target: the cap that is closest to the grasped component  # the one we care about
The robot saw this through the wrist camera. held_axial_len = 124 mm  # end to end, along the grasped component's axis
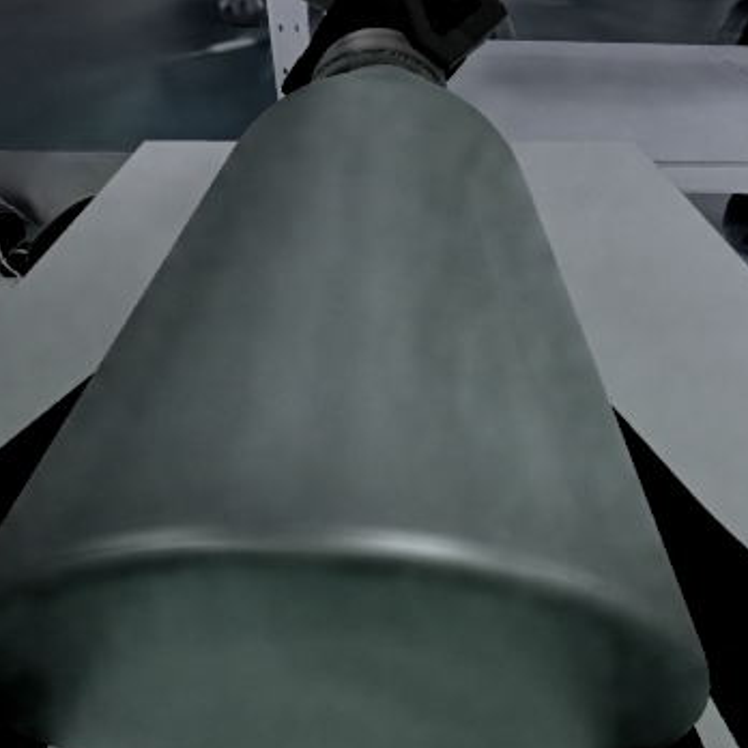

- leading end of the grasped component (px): (383, 126)
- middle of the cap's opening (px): (375, 126)
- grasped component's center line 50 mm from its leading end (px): (373, 227)
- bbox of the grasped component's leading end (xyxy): [318, 64, 448, 180]
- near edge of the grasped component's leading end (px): (390, 65)
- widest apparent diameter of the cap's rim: 141 px
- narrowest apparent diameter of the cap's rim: 125 px
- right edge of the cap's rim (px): (445, 134)
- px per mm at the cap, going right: 3.0
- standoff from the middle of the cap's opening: 5 mm
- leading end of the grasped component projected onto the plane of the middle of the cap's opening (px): (383, 119)
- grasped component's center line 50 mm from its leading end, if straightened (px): (373, 227)
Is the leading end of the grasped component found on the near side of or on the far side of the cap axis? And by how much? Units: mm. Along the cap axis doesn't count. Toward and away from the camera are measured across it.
near side, 3 mm
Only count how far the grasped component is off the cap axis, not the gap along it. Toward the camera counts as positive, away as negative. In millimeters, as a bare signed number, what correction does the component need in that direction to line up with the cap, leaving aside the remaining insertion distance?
-3
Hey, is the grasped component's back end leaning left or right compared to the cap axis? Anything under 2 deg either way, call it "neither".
neither
